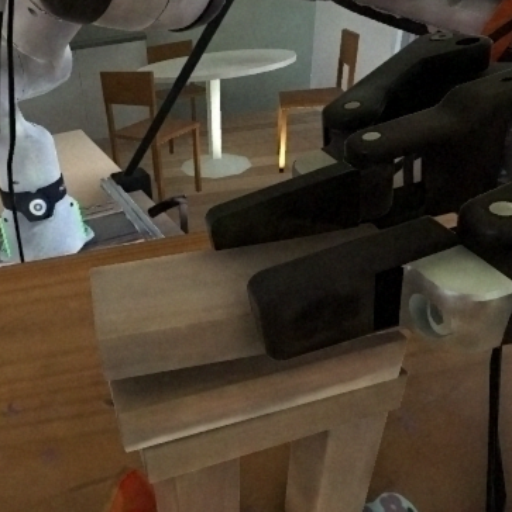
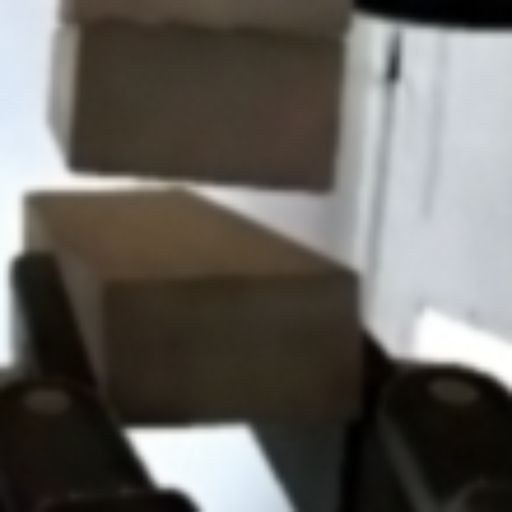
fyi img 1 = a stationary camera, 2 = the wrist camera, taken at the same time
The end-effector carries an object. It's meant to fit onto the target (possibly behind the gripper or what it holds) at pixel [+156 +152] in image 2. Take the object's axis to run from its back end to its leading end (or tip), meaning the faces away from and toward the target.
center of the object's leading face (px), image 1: [246, 316]
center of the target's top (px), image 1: [246, 340]
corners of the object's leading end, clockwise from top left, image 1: [96, 307], [359, 263], [421, 327], [104, 383]
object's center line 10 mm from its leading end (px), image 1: [248, 287]
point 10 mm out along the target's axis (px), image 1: [246, 310]
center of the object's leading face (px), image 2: [153, 222]
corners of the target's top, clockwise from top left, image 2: [42, 124], [216, 137], [340, 198], [62, 176]
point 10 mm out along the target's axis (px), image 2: [149, 234]
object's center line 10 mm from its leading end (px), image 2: [155, 303]
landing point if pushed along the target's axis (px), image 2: [159, 152]
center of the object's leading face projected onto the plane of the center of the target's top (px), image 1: [245, 341]
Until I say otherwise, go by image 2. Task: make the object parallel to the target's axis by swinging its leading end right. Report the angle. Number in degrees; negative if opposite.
+6
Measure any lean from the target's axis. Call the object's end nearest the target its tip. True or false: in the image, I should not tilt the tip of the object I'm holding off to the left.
True
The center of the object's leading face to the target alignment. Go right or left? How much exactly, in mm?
left, 0.4 mm
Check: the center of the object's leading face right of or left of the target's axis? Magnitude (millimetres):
right, 0.4 mm
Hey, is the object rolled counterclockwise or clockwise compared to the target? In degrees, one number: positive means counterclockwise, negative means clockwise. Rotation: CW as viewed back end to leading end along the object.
-5
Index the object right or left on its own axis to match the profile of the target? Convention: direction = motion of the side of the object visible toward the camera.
left
